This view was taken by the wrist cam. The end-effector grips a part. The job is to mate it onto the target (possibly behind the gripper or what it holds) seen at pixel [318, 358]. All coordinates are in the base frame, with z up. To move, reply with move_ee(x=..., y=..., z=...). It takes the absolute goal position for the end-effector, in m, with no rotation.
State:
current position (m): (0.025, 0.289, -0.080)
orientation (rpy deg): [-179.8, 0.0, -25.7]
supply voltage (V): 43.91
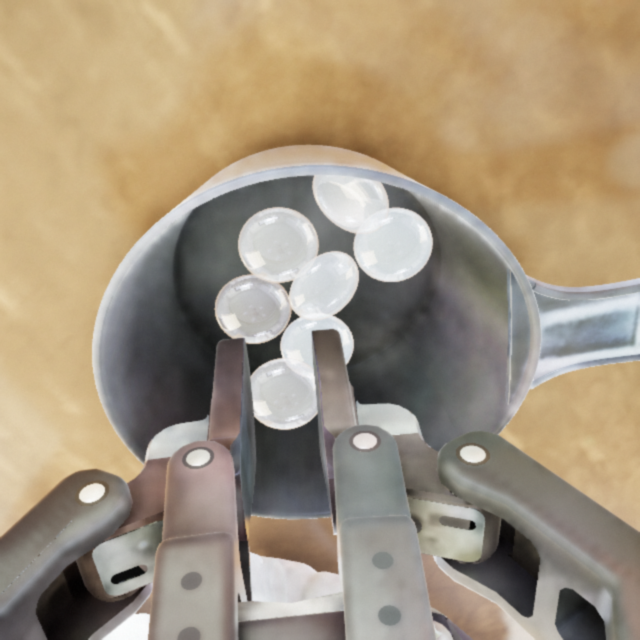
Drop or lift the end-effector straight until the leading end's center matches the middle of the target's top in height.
move_ee(x=0.025, y=0.289, z=-0.086)

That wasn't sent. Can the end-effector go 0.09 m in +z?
move_ee(x=0.025, y=0.289, z=0.010)
